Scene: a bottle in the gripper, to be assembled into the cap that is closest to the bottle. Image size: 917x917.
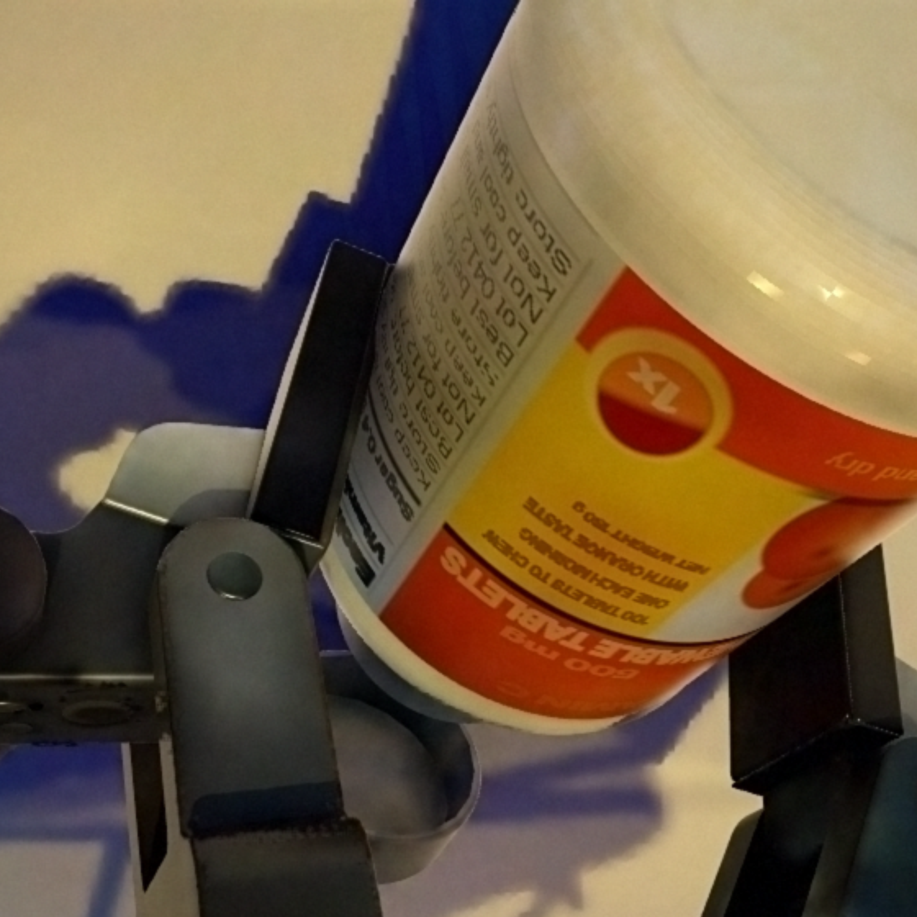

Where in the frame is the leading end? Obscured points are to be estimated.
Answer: (451, 610)
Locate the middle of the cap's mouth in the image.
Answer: (374, 738)
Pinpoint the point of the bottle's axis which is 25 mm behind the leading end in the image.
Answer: (524, 521)
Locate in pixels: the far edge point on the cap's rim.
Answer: (412, 677)
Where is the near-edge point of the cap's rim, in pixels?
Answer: (328, 812)
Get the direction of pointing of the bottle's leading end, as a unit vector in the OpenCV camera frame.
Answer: [-0.39, 0.51, 0.76]
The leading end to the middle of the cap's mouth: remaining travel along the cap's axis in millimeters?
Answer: 33.6 mm
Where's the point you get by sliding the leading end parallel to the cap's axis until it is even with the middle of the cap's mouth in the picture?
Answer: (361, 754)
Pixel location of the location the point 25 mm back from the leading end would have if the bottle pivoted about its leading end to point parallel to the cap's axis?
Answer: (532, 480)
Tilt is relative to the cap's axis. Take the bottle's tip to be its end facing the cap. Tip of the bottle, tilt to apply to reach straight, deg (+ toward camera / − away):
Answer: 19°
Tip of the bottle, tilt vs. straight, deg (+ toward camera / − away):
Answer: -19°
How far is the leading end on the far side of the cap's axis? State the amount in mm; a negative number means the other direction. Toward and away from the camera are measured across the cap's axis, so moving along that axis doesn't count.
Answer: -4.5
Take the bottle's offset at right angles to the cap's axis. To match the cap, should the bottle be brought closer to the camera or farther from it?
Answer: Farther
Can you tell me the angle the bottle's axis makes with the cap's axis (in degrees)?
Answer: 20
